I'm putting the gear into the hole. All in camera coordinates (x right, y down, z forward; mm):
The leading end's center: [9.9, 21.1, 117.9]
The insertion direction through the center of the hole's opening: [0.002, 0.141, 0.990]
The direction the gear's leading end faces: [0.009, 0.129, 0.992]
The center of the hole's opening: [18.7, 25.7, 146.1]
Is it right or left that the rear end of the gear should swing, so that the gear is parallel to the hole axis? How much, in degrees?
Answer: 0°

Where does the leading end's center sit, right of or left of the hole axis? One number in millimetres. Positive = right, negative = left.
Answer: -8.7

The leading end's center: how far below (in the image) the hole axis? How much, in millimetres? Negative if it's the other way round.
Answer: -0.6

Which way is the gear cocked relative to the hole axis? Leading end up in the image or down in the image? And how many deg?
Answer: 1° up
